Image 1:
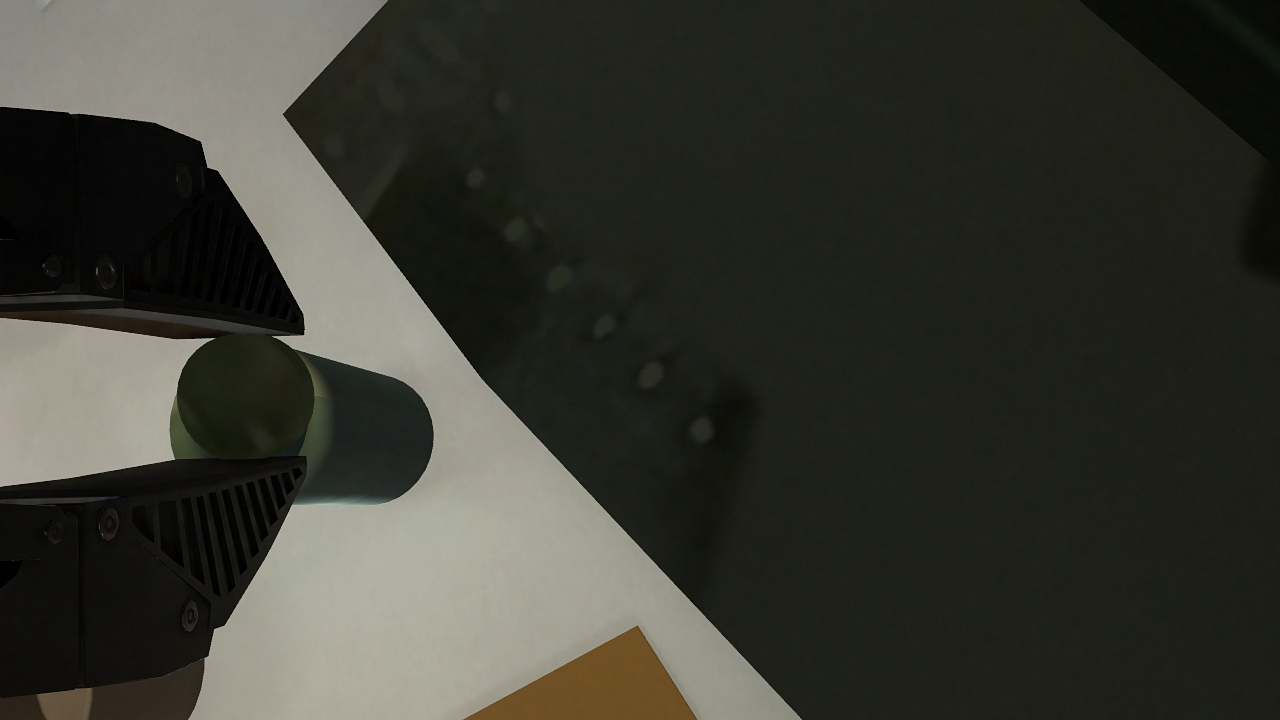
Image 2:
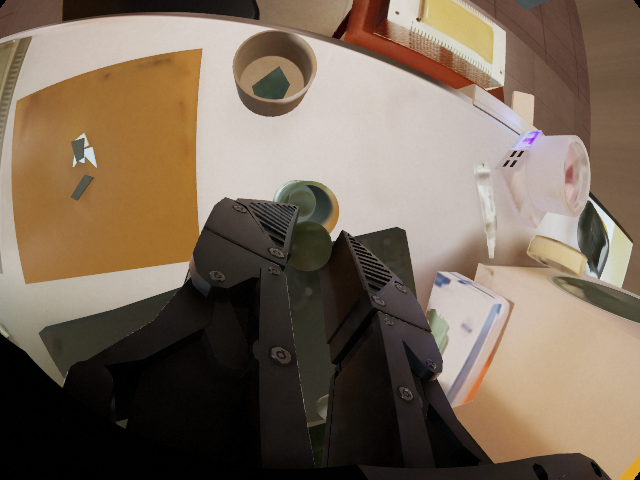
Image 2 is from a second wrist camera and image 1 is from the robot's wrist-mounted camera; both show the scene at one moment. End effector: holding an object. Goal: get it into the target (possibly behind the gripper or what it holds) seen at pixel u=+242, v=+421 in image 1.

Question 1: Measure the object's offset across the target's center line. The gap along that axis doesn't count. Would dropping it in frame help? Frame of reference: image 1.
Yes
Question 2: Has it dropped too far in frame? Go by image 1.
No
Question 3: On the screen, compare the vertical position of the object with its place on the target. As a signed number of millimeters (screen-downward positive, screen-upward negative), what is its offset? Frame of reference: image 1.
-5.9 mm
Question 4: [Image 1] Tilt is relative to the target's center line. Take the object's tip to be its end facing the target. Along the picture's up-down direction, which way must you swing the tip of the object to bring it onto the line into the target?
Downward
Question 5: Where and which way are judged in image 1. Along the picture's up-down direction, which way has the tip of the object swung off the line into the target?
Upward
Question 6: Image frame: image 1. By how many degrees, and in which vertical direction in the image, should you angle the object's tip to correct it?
12° down
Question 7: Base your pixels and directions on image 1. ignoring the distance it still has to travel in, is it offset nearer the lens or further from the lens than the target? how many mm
nearer the lens, 14.5 mm
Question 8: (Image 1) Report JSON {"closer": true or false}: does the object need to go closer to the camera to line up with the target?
{"closer": false}
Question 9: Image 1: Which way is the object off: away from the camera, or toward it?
toward
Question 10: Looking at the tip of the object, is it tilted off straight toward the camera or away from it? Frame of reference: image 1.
Away
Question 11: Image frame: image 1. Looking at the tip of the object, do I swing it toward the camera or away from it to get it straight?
Toward
